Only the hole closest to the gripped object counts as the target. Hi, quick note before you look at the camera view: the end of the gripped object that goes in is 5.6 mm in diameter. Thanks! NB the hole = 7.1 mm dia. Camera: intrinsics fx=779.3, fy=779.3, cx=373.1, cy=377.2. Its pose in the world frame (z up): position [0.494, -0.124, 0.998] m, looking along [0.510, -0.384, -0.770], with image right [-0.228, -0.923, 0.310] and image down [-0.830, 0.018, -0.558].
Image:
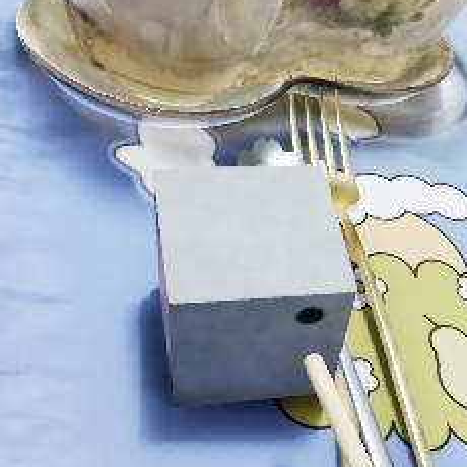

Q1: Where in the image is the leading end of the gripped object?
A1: [311, 358]
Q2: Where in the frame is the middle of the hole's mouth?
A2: [309, 315]
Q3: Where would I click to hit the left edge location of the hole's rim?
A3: [297, 318]
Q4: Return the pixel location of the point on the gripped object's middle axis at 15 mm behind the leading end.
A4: [331, 402]
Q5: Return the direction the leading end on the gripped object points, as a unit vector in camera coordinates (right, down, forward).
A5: [-0.39, -0.78, 0.48]
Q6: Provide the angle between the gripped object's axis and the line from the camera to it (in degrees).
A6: 58°
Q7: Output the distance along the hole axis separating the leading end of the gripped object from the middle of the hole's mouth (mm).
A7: 10.2 mm
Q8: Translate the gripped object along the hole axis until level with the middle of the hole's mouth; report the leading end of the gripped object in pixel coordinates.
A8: [304, 329]
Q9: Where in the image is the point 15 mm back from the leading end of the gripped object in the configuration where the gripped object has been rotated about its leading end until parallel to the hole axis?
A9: [321, 404]
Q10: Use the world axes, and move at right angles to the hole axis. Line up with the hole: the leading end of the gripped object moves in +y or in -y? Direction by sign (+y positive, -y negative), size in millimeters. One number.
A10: 0.0
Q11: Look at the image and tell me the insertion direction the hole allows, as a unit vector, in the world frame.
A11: [1.00, 0.00, 0.00]
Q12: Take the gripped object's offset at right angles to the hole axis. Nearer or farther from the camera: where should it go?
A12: nearer
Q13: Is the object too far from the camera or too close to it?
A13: Too far from the camera, by 5.7 mm.
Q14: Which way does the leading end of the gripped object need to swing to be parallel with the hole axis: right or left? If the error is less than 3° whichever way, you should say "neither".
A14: right
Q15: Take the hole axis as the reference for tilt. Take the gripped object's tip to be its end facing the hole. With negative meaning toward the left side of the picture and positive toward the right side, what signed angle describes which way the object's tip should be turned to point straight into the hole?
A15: +10°
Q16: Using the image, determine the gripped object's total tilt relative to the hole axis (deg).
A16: 10°
